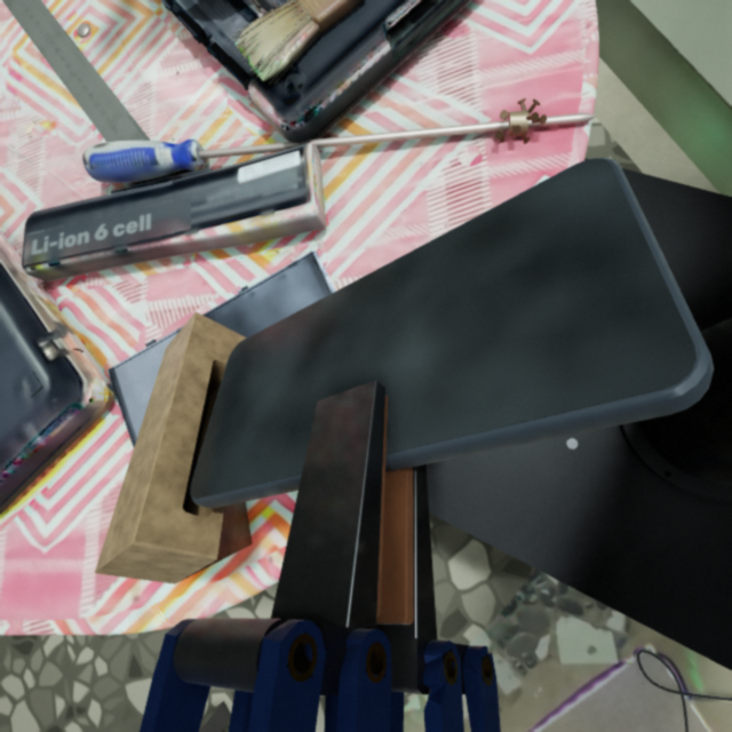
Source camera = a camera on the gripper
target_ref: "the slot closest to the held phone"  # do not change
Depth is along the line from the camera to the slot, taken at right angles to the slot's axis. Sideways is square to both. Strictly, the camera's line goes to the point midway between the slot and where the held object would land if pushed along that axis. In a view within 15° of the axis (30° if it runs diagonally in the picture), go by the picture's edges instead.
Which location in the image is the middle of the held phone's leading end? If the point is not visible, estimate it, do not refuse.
[217, 419]
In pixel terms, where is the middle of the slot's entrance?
[212, 428]
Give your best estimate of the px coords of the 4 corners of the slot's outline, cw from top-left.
[213, 358], [235, 368], [210, 518], [181, 511]
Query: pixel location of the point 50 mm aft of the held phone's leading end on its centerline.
[302, 387]
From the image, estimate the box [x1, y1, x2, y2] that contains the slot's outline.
[181, 358, 235, 518]
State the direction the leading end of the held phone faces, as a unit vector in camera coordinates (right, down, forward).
[-0.79, 0.30, 0.53]
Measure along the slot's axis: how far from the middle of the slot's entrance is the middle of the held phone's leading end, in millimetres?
9.2 mm
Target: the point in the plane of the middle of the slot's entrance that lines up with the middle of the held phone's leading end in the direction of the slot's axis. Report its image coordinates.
[206, 429]
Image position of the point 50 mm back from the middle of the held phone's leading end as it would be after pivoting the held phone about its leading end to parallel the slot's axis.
[288, 356]
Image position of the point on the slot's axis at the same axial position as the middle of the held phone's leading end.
[223, 419]
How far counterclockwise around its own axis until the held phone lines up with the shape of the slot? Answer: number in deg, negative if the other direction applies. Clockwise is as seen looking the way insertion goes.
0.0
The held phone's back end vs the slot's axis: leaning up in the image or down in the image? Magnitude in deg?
down, 13.3°
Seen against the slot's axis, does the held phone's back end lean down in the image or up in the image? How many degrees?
down, 13.3°
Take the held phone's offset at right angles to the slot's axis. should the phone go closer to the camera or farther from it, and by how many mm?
farther from the camera, 2.4 mm
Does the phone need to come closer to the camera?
No.
